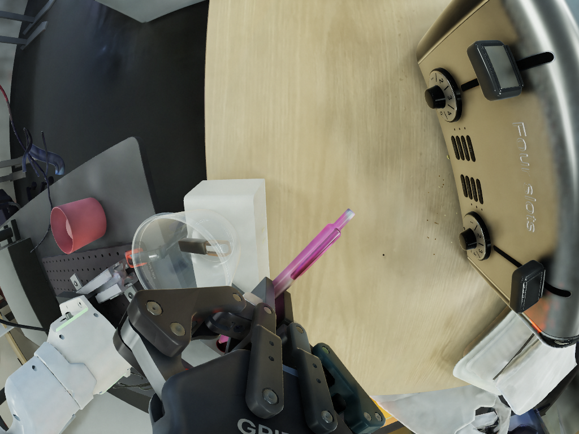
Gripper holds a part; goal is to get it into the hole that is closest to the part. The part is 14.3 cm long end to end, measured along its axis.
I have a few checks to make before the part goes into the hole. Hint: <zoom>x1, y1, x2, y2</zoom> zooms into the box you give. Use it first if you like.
<zoom>160, 300, 260, 400</zoom>
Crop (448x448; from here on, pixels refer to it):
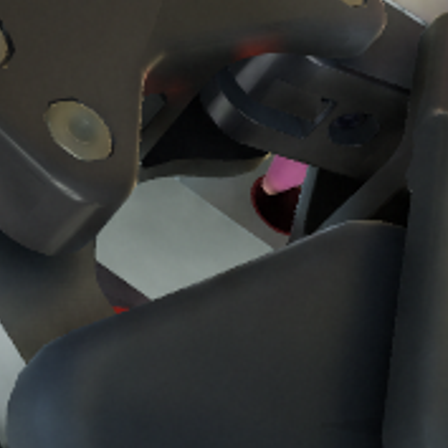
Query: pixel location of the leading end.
[267, 188]
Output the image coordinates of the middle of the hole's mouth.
[283, 204]
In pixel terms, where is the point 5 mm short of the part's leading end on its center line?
[282, 175]
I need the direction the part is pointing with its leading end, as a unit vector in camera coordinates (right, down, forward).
[-0.65, 0.72, 0.23]
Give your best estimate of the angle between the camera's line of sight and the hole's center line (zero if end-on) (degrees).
41
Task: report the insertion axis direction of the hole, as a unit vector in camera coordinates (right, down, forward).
[-0.65, 0.70, 0.31]
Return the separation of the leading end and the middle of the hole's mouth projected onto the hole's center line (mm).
3.4
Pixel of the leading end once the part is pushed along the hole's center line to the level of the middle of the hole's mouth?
[258, 196]
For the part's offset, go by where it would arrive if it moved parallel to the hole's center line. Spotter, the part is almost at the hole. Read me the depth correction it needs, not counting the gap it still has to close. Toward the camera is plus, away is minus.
-3.2 mm
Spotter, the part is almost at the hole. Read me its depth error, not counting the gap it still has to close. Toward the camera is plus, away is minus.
+3.2 mm
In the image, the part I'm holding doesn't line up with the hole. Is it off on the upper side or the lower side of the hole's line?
upper
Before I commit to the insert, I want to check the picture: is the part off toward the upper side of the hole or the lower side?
It's off toward the upper side in the picture.
